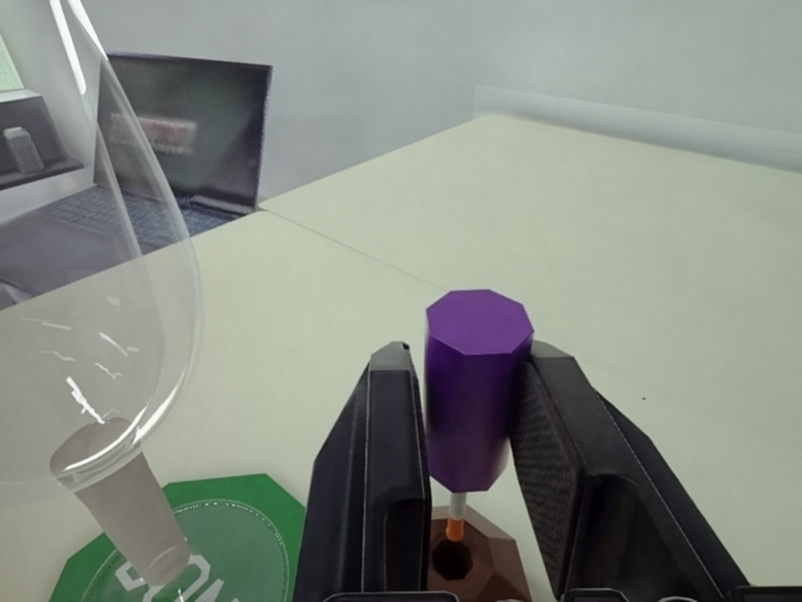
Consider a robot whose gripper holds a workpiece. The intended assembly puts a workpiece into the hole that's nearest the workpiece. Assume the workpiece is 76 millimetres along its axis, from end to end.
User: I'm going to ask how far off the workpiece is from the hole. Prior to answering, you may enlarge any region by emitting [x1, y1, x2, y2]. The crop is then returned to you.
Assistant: [380, 432, 550, 602]
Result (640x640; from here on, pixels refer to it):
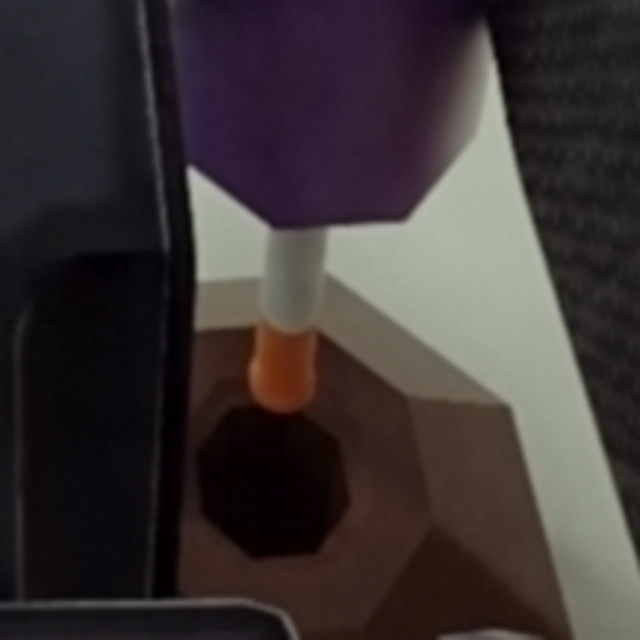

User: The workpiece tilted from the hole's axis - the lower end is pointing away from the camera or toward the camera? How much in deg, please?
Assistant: away, 1°

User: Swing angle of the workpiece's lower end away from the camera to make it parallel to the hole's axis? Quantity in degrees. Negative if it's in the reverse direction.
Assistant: -1

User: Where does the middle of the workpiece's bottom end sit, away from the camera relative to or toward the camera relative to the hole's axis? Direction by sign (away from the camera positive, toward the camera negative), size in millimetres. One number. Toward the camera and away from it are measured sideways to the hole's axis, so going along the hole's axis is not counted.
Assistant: 2

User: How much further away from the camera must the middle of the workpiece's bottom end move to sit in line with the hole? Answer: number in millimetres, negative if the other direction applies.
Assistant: -2

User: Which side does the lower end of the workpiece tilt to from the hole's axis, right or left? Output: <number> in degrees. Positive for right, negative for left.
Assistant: 0

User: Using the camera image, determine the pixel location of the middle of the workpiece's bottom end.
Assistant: (280,393)

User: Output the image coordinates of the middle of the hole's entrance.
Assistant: (273,468)

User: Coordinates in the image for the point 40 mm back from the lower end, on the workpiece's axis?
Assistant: (318,50)

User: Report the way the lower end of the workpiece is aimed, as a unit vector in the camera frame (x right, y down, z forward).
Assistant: [0.01, 0.80, 0.60]

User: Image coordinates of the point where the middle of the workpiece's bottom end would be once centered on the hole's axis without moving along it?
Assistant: (278,419)

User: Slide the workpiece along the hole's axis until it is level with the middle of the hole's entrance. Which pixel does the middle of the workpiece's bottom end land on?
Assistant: (274,442)

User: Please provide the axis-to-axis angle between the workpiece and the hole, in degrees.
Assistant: 1°
